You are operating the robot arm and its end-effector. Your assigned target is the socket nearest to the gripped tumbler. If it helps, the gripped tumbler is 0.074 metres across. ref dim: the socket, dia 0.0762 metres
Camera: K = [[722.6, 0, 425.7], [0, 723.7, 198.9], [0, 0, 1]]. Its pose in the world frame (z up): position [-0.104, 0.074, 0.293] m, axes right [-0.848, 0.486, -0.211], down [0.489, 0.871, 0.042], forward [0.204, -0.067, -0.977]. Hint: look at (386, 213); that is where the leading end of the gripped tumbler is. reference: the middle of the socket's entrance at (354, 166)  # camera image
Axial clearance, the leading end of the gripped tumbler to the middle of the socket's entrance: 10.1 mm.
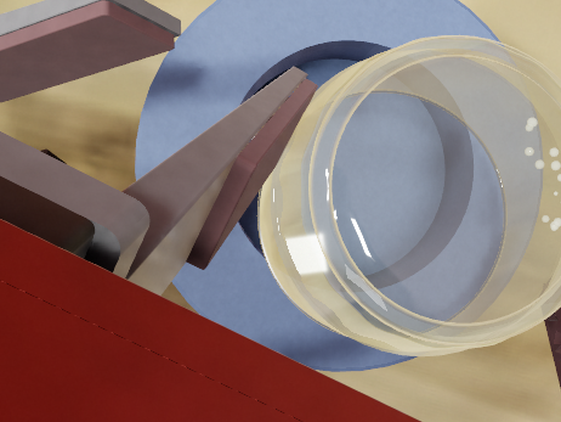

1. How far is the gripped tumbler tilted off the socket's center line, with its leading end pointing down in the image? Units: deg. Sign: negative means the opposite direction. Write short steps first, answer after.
Leading end at (386, 213)
50 mm back along its center line: (425, 201)
If it were straight, that would be at (433, 220)
The difference has a component of 19.1 px up in the image
At about 4.42 px/mm, that's 19.1 / 4.42 = 4.3 mm
Its rear end leans asin(4.3 / 50) = 5° that way, so its leading end points down in the image
Answer: 5
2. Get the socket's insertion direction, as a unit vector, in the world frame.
[0.41, -0.20, -0.89]
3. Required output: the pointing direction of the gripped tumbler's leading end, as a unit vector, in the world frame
[0.43, -0.11, -0.90]
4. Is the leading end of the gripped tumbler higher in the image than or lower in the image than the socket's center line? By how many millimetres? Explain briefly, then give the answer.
Leading end at (386, 213), socket at (354, 166)
Gap along the axis ≈ 10.1 mm
Pushed straight in, it lands at (380, 212)
Its miss has a component of 46.3 px down in the image
Scale that way ≈ 3.28 px/mm
Offset = 46.3 / 3.28 = 14.1 mm
Answer: 14.1 mm lower
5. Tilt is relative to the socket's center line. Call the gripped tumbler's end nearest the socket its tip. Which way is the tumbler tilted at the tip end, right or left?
Right
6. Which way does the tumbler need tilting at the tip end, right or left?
Left
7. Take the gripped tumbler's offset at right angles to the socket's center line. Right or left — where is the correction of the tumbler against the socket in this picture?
Left
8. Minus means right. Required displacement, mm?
7.8 mm
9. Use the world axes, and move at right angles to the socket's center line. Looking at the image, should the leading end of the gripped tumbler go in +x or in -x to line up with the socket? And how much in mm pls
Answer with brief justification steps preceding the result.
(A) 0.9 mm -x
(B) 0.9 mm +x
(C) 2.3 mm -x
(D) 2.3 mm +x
Move right ≈ -7.8 mm, along [-0.77, 0.45, -0.46]
Move down in the image ≈ -14.1 mm, along [0.49, 0.87, 0.03]
x: -7.8 × -0.77 + -14.1 × 0.49 = -0.9 mm
Answer: A
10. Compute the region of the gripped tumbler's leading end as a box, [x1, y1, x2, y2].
[257, 89, 506, 341]
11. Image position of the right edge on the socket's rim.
(473, 167)
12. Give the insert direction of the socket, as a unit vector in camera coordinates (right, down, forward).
[-0.26, -0.01, 0.96]
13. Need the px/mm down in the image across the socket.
3.3
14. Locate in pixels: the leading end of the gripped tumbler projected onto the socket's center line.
(360, 165)
